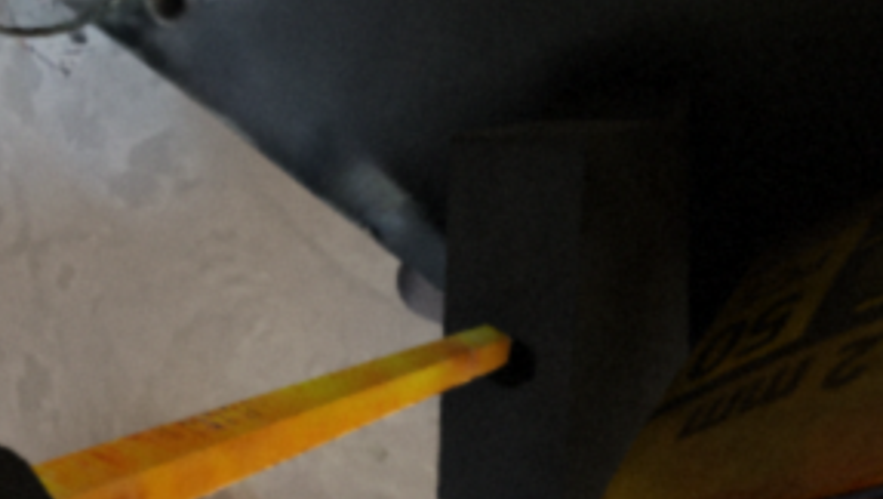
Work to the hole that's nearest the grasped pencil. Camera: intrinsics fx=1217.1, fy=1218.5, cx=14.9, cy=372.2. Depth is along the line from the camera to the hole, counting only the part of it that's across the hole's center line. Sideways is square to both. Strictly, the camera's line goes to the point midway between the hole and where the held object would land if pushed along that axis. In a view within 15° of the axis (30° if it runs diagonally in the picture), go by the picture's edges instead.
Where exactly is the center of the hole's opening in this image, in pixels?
(508, 362)
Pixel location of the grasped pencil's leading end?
(508, 340)
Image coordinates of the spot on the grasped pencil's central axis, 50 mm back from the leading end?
(430, 369)
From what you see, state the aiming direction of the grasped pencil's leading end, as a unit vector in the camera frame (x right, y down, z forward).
[0.56, -0.11, 0.82]
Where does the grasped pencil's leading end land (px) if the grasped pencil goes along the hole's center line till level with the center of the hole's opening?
(511, 338)
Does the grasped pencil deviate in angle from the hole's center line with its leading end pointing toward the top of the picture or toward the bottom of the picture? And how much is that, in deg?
Down, 1.0°
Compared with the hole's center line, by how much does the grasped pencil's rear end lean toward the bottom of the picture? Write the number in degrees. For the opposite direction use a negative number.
-1.0
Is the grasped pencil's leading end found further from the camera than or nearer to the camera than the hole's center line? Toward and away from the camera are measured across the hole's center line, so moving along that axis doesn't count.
Nearer
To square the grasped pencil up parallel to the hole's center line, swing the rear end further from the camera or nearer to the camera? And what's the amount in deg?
Further, 12.2°
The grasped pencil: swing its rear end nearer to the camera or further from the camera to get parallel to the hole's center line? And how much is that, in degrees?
Further, 12.2°
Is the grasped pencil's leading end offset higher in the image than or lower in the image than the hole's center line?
Higher
